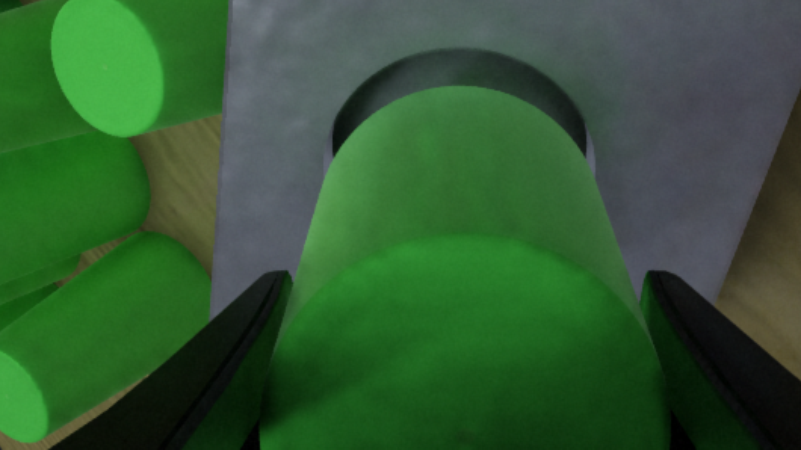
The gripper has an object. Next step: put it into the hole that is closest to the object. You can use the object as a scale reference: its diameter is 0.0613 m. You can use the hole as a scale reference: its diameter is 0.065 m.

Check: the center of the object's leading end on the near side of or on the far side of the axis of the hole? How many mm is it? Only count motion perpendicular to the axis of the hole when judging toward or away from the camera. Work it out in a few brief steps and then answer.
Leading end at (459, 228), hole at (459, 176)
Gap along the axis ≈ 21.8 mm
Pushed straight in, it lands at (459, 180)
Its miss has a component of 3.5 px to the far side
Scale that way ≈ 3.68 px/mm
Offset = 3.5 / 3.68 = 1.0 mm
Final answer: Far side, 1.0 mm
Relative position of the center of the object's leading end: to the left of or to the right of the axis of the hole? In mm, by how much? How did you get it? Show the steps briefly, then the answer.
Leading end at (459, 228), hole at (459, 176)
Gap along the axis ≈ 21.8 mm
Pushed straight in, it lands at (459, 180)
Its miss has a component of 0.7 px right
Scale that way ≈ 4.16 px/mm
Offset = 0.7 / 4.16 = 0.2 mm
Final answer: Right, 0.2 mm
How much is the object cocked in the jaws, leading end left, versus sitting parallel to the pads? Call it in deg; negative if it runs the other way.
0
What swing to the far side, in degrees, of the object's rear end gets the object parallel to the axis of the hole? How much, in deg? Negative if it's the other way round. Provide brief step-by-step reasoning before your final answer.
If it were straight, the object would be seen about 32° from end-on
It's seen about 15° from end-on
Its rear end leans 32 - 15 = 17° to the near side, so its leading end points to the far side
Final answer: +17
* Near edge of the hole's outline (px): (459, 47)
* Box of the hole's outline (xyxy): [323, 48, 595, 287]
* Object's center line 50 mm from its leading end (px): (461, 314)
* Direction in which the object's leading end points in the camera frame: [0.00, -0.12, 0.99]
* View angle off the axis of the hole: 28 degrees
